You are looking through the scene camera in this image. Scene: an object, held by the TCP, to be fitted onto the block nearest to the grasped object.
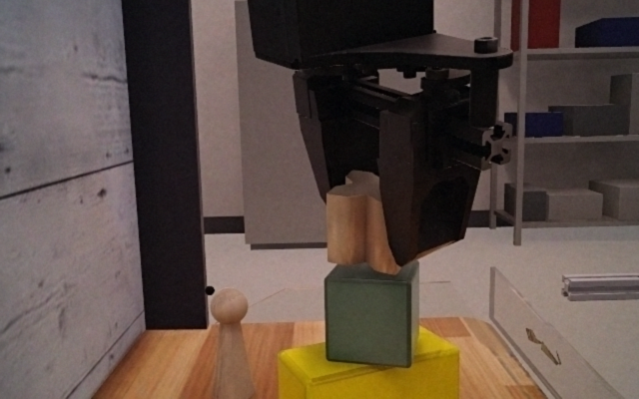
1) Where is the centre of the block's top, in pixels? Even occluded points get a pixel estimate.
(373, 267)
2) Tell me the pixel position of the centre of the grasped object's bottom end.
(372, 252)
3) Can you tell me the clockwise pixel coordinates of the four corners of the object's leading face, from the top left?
(351, 232), (416, 243), (397, 276), (326, 262)
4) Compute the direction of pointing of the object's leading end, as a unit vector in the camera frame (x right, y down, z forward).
[0.02, 0.92, 0.39]
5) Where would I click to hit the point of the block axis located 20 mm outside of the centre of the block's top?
(373, 211)
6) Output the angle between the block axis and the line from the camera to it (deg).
74°
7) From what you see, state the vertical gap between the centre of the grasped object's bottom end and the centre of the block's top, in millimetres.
5.3 mm
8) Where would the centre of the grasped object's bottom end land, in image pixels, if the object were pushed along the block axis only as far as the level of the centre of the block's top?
(373, 267)
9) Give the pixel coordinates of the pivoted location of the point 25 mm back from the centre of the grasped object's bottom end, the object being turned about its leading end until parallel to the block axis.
(372, 181)
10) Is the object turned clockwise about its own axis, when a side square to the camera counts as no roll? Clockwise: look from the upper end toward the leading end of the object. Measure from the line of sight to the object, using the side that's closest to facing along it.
yes
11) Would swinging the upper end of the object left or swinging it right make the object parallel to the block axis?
left
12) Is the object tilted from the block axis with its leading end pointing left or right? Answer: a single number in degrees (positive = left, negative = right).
2
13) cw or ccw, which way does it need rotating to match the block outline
ccw
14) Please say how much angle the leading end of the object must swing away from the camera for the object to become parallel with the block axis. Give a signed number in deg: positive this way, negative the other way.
-14
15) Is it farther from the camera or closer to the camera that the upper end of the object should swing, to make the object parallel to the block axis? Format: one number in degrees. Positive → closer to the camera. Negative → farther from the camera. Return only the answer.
-14
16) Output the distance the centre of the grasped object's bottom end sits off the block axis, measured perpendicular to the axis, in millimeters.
0.3 mm
